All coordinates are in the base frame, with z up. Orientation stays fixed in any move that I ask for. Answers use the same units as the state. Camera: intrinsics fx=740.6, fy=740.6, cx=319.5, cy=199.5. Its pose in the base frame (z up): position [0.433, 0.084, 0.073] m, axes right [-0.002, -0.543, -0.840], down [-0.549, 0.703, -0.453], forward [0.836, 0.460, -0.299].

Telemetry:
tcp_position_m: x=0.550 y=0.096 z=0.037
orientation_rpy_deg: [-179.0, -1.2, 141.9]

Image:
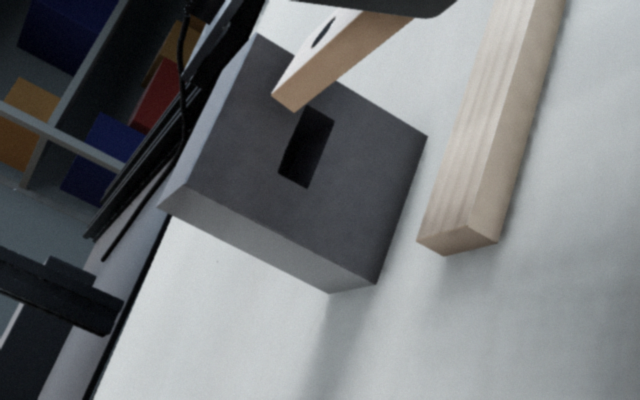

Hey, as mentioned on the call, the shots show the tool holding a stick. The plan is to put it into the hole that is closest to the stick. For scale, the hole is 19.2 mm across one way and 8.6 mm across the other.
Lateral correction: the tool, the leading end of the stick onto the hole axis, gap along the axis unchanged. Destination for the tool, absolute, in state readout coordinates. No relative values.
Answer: x=0.544 y=0.101 z=0.026
